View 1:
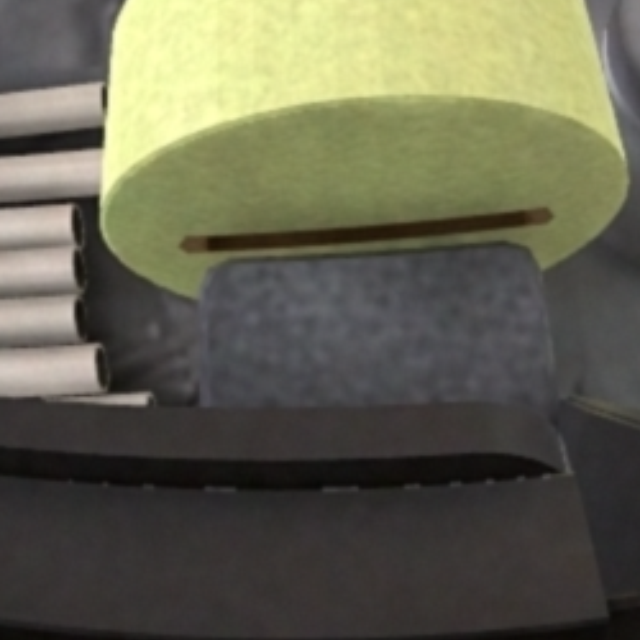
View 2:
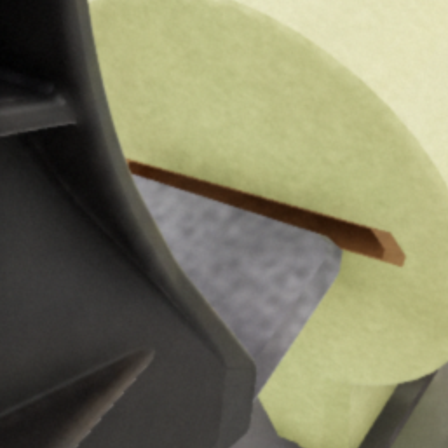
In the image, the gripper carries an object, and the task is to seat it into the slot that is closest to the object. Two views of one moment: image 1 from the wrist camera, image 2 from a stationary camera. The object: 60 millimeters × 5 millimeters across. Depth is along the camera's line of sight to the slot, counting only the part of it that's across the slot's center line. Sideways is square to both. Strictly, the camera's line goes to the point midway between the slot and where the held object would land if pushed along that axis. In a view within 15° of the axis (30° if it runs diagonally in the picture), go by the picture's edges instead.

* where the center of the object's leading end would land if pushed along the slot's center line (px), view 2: (234, 180)
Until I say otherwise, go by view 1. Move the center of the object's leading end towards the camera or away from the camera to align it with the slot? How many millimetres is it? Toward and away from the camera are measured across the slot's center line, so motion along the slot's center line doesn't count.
6 mm away
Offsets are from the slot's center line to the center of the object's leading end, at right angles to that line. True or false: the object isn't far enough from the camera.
True
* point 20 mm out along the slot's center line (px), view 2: (180, 276)
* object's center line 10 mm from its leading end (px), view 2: (185, 239)
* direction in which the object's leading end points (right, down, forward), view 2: [0.51, -0.66, 0.56]
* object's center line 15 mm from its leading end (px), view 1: (375, 332)
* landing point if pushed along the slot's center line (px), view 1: (365, 220)
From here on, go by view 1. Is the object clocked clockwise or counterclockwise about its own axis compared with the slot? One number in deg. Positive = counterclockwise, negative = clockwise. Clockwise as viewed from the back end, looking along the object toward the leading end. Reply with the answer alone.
-1
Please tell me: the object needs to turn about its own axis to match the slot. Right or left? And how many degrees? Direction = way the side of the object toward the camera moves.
1 deg left
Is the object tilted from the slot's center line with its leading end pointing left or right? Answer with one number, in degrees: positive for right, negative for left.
1
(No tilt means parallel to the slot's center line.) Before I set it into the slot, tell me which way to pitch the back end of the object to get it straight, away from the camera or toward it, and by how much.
Toward the camera by 5°
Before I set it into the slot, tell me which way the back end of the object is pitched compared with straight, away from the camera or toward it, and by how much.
Away from the camera by 5°
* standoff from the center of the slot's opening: 6 mm
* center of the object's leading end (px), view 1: (368, 250)
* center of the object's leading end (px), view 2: (216, 200)
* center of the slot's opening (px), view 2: (241, 205)
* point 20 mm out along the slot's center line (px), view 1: (377, 336)
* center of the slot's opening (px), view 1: (367, 234)
